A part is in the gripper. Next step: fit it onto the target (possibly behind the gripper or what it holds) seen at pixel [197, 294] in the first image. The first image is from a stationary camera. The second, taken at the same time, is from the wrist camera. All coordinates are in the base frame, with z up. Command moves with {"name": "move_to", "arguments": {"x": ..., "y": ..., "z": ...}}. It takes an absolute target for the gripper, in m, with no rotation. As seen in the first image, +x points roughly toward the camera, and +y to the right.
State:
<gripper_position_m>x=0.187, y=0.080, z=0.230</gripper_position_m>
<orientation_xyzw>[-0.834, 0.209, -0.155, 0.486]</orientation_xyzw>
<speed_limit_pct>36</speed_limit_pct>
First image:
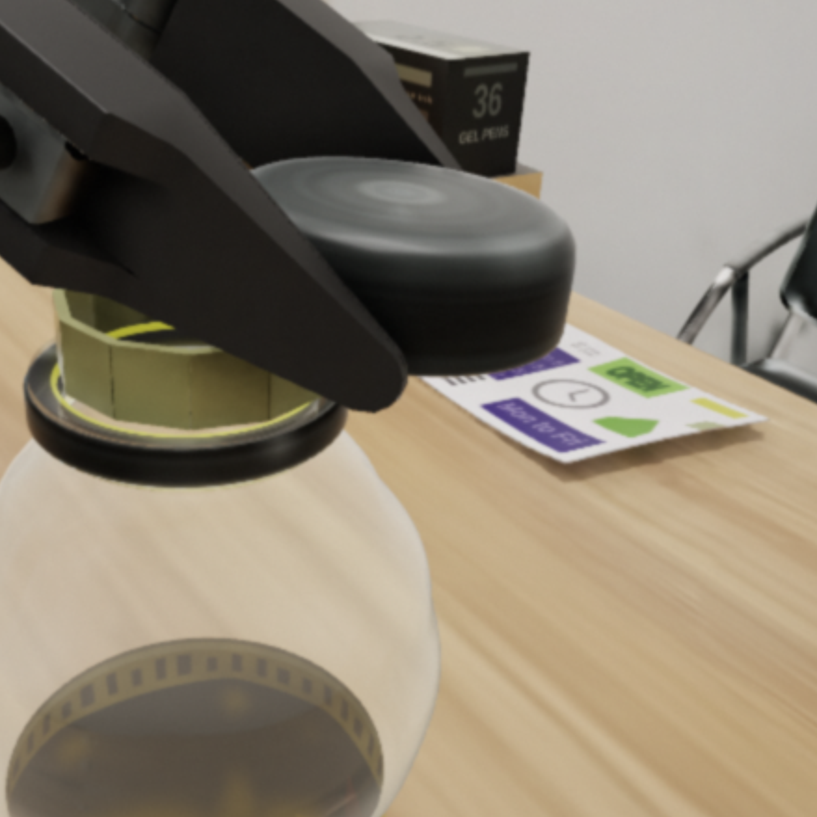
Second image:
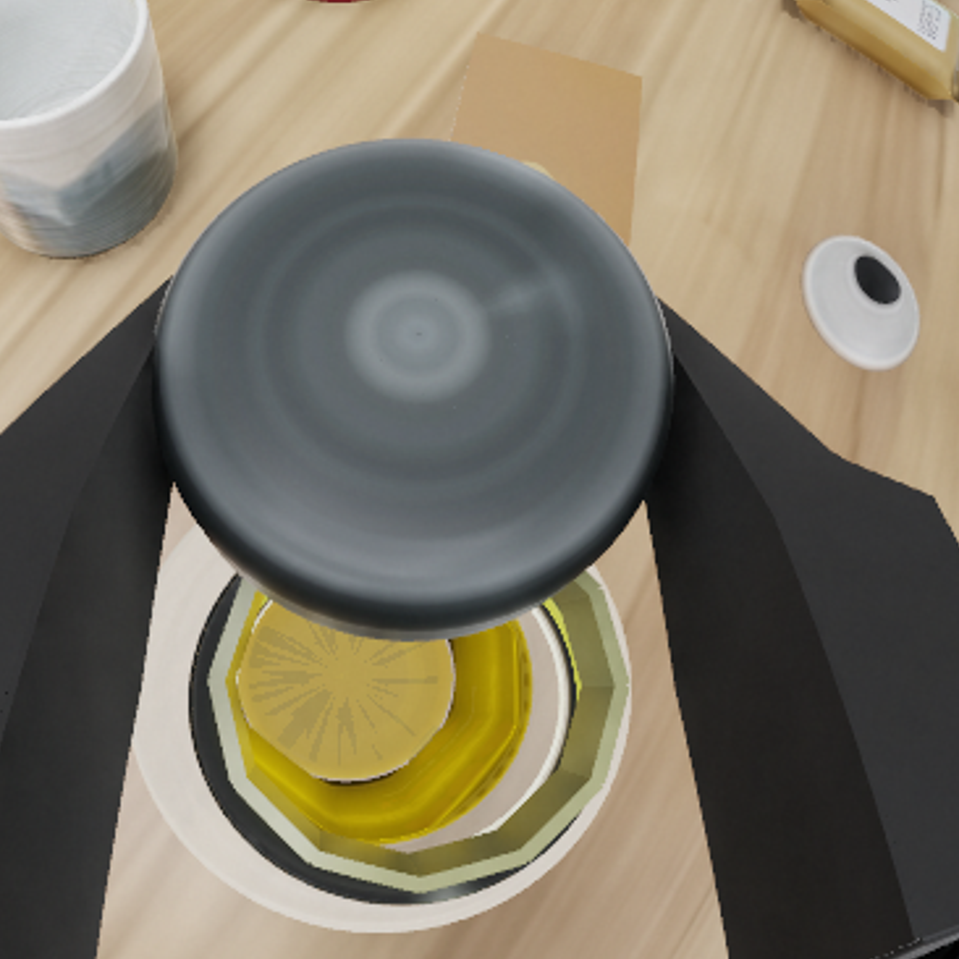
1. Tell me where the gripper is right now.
x=0.187, y=0.080, z=0.230
